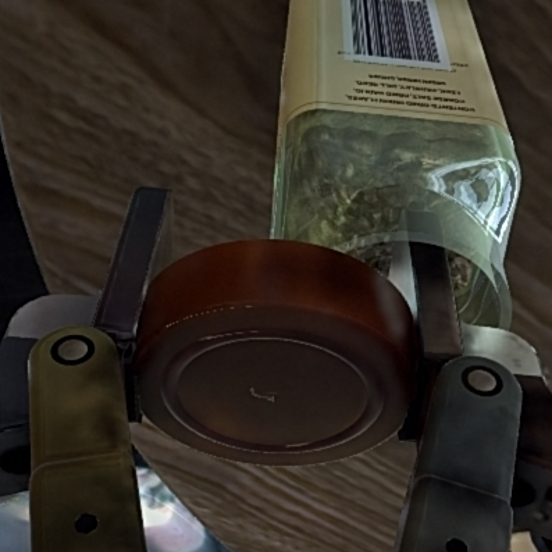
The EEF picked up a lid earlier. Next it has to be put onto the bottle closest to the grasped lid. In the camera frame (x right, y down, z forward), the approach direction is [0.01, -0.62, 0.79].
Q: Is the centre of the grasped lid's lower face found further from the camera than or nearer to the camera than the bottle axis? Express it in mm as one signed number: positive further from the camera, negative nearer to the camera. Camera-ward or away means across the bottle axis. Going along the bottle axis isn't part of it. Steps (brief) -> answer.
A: Leading end at (276, 332), bottle at (396, 321)
Gap along the axis ≈ 4.2 mm
Pushed straight on, it lands at (277, 314)
Its miss has a component of 8.4 px nearer to the camera
Scale that way ≈ 4.32 px/mm
Offset = 8.4 / 4.32 = 1.9 mm
Answer: -1.9
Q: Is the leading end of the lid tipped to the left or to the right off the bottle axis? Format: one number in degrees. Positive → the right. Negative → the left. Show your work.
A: Leading end at (276, 332)
10 mm back along its center line: (273, 384)
If it were straight, that would be at (274, 379)
The difference has a component of 1.1 px to the left
At about 6.47 px/mm, that's 1.1 / 6.47 = 0.2 mm
Its back end leans asin(0.2 / 10) = 1° that way, so its leading end points to the right
Answer: 1
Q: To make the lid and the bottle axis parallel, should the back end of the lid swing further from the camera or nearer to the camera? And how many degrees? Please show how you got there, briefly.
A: Leading end at (276, 332)
10 mm back along its center line: (273, 384)
If it were straight, that would be at (274, 379)
The difference has a component of 5.9 px further from the camera
At about 4.39 px/mm, that's 5.9 / 4.39 = 1.3 mm
Its back end leans asin(1.3 / 10) = 7° that way, so its leading end points nearer to the camera
Answer: Nearer, 7°
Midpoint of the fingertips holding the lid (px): (284, 236)
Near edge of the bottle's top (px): (399, 230)
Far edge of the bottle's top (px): (393, 398)
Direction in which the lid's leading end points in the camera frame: [0.03, -0.72, 0.70]
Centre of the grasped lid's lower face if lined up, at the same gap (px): (397, 339)
